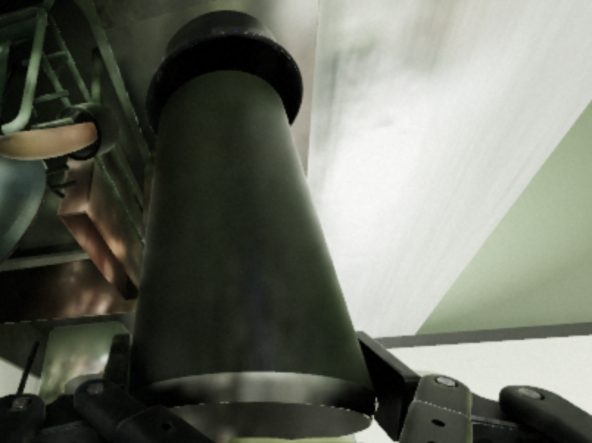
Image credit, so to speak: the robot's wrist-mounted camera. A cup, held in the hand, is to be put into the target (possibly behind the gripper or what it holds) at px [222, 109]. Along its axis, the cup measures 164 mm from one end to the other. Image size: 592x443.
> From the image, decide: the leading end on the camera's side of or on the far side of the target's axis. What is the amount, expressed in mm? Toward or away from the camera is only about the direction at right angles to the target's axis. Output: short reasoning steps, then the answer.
Leading end at (220, 127), target at (222, 109)
Gap along the axis ≈ 4.4 mm
Pushed straight in, it lands at (220, 122)
Its miss has a component of 13.0 px away from the camera
Scale that way ≈ 1.44 px/mm
Offset = 13.0 / 1.44 = 9.0 mm
Answer: Far side, 9.0 mm
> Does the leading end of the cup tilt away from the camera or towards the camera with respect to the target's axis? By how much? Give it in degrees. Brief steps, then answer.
If it were straight, the cup would be seen about 40° from end-on
It's seen about 39° from end-on
Its tail end leans 40 - 39 = 1° towards the camera, so its leading end points away from the camera
Answer: Away, 1 degree
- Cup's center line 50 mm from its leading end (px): (226, 192)
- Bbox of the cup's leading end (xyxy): [158, 69, 284, 172]
